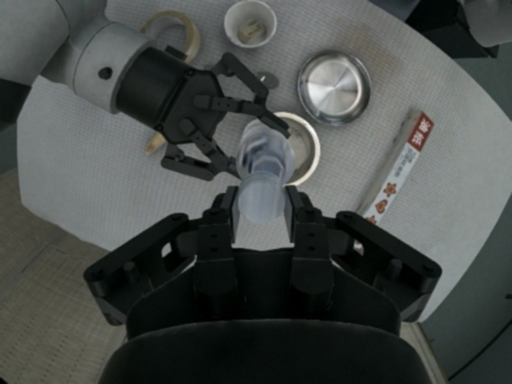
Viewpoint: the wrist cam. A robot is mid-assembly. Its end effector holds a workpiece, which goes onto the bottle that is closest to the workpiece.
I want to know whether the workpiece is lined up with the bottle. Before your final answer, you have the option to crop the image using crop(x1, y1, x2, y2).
crop(200, 120, 300, 220)
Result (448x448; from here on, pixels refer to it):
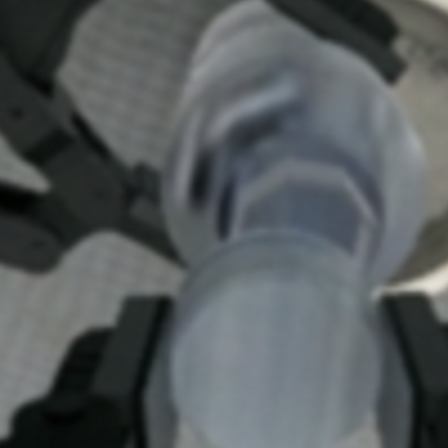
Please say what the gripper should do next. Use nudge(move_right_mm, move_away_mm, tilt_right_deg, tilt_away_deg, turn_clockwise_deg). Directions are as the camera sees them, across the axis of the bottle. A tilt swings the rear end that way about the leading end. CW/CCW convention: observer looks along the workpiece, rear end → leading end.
nudge(6.1, -2.8, 1, -3, 0)
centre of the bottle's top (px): (305, 247)
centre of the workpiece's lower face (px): (275, 323)
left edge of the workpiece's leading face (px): (174, 333)
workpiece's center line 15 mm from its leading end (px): (277, 371)
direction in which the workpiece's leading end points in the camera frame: [0.01, -0.45, 0.89]
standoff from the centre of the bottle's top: 25.6 mm
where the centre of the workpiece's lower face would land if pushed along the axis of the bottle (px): (271, 266)
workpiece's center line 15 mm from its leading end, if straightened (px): (278, 365)
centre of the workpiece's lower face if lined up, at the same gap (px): (313, 302)
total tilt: 4°
